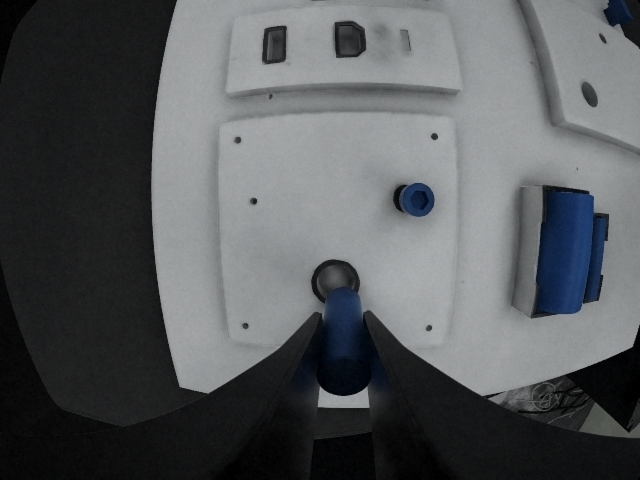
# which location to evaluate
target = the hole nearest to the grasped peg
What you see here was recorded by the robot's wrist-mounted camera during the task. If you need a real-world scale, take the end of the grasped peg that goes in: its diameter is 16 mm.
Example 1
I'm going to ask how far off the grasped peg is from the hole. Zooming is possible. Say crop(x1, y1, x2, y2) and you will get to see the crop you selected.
crop(250, 230, 410, 390)
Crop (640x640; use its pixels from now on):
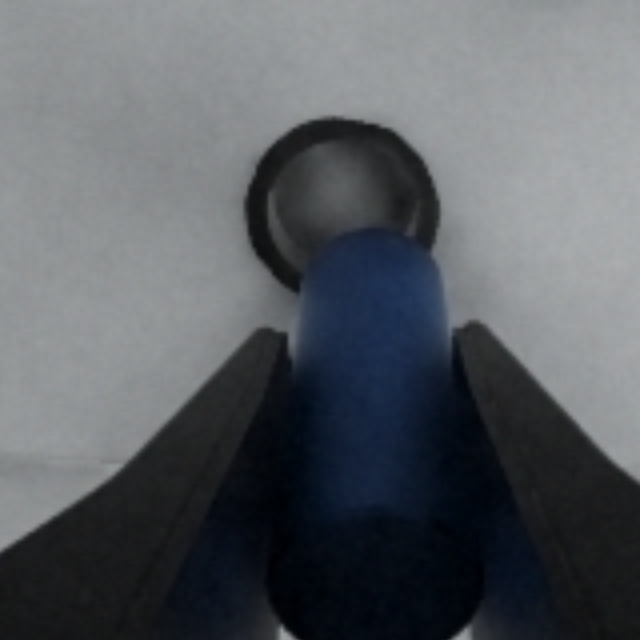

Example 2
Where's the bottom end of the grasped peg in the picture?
[372, 291]

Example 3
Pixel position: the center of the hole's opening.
[342, 214]

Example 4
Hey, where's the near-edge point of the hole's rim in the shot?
[346, 139]

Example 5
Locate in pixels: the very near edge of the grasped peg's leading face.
[376, 226]

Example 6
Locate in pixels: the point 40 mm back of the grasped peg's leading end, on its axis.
[369, 510]

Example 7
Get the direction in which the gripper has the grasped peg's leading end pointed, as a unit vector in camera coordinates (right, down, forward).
[0.08, -0.23, 0.97]

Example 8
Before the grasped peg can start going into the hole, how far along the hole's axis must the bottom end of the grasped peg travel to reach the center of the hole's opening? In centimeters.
0.28 cm

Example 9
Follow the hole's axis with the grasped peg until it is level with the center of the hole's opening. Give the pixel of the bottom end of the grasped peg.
[372, 283]

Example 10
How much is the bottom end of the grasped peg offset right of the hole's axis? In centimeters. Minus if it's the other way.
0.38

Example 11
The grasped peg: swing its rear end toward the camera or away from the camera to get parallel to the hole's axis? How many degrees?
Toward, 6°

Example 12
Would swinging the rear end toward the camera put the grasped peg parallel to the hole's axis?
Yes

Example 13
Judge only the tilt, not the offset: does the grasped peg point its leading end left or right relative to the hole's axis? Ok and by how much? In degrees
0°

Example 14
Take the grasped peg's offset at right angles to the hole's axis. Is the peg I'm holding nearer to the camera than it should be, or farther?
It's farther than it should be.

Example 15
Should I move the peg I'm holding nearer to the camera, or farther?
I should move it nearer.

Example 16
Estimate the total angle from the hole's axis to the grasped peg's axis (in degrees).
6°
